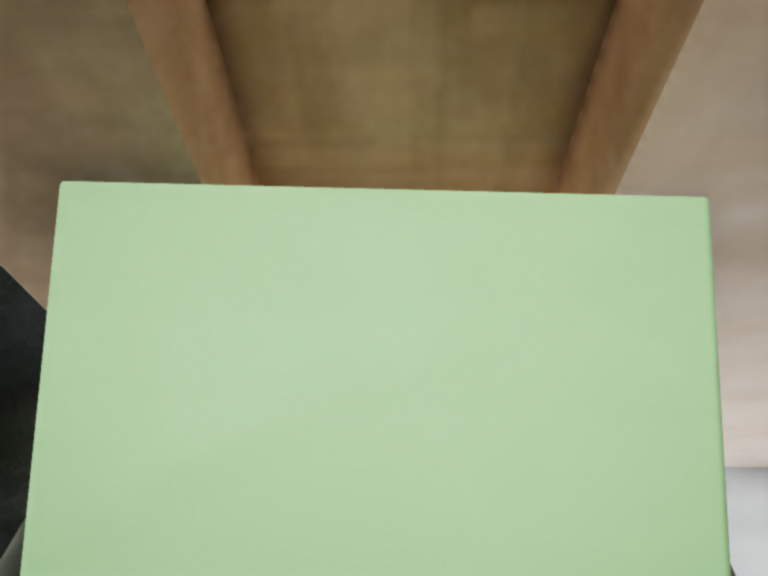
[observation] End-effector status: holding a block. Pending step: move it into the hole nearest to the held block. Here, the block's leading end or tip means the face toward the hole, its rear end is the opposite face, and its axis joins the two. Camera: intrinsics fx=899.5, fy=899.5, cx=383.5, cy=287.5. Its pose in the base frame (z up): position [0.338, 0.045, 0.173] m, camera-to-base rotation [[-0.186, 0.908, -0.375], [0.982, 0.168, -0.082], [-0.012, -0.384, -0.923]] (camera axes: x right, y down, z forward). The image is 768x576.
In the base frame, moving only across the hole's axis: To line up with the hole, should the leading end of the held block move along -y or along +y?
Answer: +y
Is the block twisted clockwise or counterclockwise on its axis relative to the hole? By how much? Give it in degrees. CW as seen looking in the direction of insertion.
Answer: 2° clockwise
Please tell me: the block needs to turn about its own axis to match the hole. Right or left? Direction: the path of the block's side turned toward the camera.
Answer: left
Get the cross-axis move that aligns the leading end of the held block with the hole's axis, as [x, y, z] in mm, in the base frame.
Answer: [-0.4, 2.3, 2.3]
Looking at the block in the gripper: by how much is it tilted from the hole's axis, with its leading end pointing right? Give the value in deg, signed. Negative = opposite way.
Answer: 1
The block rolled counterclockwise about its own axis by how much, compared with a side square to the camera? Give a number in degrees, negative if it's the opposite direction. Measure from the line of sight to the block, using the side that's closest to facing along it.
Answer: 0
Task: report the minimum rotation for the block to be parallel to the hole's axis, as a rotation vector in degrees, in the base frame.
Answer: [2, -10, 1]
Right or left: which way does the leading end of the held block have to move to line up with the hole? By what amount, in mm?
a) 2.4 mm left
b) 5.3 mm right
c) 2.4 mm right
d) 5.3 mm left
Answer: c
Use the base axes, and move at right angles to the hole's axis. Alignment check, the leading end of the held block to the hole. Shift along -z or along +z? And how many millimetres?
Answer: 2.3 mm +z
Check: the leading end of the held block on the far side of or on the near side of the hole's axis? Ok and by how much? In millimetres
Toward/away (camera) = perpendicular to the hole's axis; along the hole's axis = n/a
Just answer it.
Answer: 2.3 mm to the far side
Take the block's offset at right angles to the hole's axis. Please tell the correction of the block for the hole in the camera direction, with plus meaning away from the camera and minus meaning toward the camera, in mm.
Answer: -2.3 mm
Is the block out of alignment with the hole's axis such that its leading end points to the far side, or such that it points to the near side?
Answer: near side
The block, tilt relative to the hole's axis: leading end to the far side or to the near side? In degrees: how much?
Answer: 10° to the near side
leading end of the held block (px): (379, 310)
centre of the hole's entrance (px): (408, 211)
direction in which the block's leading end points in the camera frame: [0.02, -0.98, 0.21]
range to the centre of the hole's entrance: 7.6 cm
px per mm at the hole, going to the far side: 5.5
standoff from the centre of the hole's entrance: 8.0 mm
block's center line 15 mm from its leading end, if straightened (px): (376, 492)
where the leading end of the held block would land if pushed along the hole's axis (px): (380, 223)
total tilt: 10°
